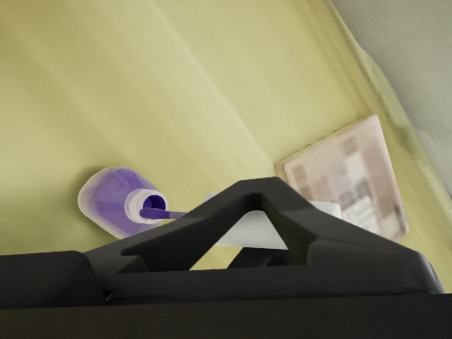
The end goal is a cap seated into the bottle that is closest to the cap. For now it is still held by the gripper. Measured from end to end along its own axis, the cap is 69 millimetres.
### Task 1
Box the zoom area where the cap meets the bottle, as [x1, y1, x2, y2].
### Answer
[90, 170, 190, 270]
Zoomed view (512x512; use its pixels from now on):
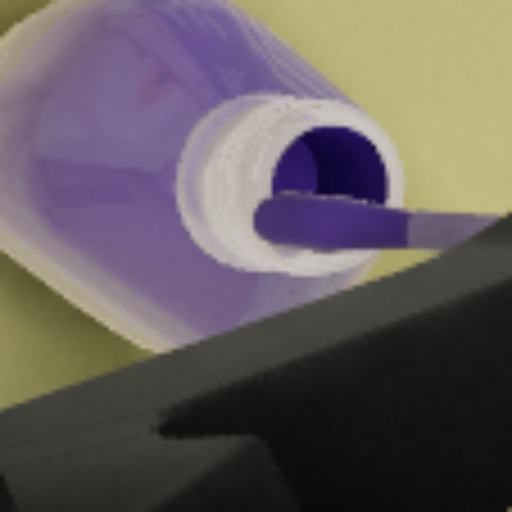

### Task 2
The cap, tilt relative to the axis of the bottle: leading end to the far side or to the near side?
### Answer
Near side

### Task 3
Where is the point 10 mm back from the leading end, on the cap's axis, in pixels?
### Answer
[386, 228]

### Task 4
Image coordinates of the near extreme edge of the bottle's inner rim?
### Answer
[273, 181]

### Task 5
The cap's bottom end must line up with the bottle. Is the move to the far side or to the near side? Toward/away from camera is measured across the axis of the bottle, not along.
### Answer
Far side

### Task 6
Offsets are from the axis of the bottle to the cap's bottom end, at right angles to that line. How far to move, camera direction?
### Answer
5.6 mm away from the camera.

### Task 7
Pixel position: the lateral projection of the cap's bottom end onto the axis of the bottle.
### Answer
[343, 190]

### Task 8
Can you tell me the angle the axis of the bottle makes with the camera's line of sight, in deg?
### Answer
25°

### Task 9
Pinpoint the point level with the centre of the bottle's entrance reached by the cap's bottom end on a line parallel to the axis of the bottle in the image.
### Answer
[253, 217]

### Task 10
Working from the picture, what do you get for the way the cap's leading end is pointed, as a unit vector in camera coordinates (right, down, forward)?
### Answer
[-0.91, -0.02, 0.41]

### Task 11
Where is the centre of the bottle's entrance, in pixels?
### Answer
[331, 189]

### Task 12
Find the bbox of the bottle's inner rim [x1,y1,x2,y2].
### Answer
[273, 127, 387, 251]

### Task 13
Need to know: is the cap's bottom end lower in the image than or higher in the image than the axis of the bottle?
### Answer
Lower

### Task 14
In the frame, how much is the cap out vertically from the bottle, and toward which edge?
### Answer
2.7 mm, toward the bottom edge

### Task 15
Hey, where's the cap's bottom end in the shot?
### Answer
[264, 218]
